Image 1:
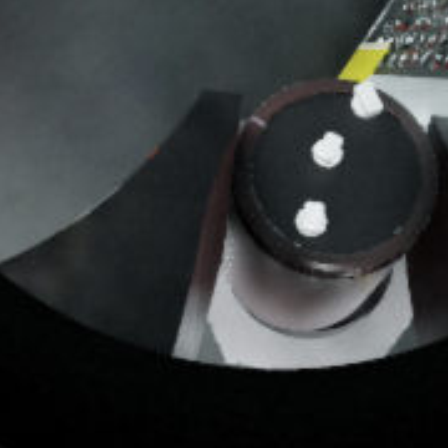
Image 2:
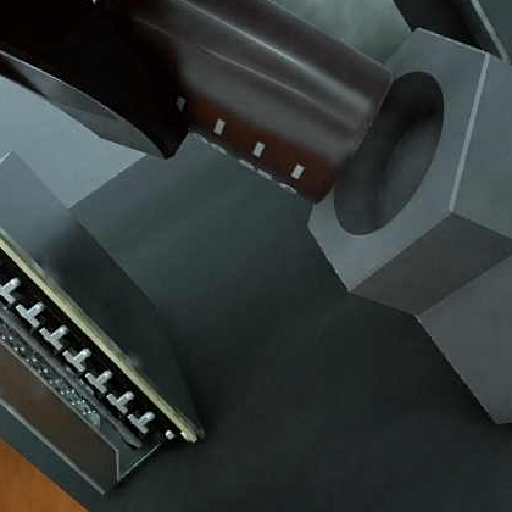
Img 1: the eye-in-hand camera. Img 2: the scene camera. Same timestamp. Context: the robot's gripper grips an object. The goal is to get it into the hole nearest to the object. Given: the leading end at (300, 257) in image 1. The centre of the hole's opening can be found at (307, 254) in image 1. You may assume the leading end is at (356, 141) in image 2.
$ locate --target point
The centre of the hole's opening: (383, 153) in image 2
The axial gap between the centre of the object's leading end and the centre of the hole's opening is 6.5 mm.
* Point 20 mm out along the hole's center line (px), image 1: (289, 261)
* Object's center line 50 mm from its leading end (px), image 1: (337, 170)
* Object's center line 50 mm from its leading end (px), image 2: (122, 6)
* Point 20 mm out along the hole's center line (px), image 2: (294, 111)
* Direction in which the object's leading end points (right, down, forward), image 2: [0.87, 0.49, 0.03]
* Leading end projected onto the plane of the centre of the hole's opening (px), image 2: (383, 154)
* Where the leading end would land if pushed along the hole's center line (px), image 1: (306, 255)
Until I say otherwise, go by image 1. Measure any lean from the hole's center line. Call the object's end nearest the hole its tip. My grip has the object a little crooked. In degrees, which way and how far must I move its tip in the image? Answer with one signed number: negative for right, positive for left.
-15°
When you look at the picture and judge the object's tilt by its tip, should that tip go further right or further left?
The tip should go further right.
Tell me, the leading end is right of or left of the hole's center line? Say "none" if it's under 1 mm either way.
none
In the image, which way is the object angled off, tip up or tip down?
Tip down
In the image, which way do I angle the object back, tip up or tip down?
Tip up
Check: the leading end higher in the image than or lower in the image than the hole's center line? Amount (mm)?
Lower, 0.2 mm
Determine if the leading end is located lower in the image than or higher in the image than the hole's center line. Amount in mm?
Lower, 0.2 mm
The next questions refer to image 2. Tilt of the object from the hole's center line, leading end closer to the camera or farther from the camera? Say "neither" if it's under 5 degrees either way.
Closer
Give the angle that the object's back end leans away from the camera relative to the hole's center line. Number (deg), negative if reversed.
23
